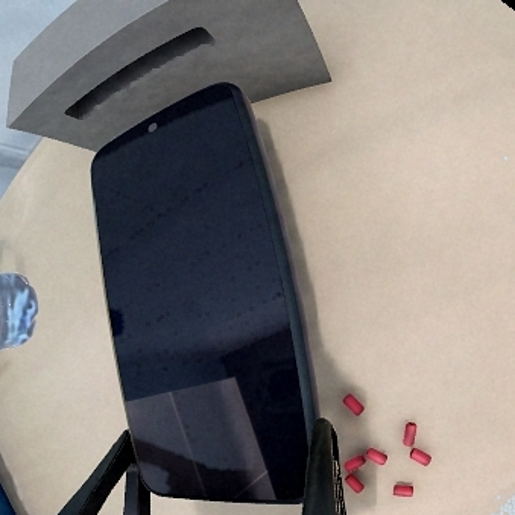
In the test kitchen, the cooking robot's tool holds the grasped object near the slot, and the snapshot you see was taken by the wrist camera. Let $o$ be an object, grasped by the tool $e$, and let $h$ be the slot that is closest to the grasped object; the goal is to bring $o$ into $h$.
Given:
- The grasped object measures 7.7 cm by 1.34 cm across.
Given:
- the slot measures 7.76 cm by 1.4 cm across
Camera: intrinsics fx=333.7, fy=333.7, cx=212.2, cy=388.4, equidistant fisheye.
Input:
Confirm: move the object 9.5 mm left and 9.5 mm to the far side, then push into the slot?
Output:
Not yet. That move goes the wrong way. Tilt the object's tail end 5.5° to the far side, pivoting on its leading end. Move the object 9.5 mm left and 9.5 mm to the near side. Then push it straight in.
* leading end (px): (159, 119)
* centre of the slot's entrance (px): (131, 75)
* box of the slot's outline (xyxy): [61, 24, 218, 121]
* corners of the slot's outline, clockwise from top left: (61, 113), (201, 24), (218, 43), (83, 121)
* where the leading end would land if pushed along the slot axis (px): (154, 85)
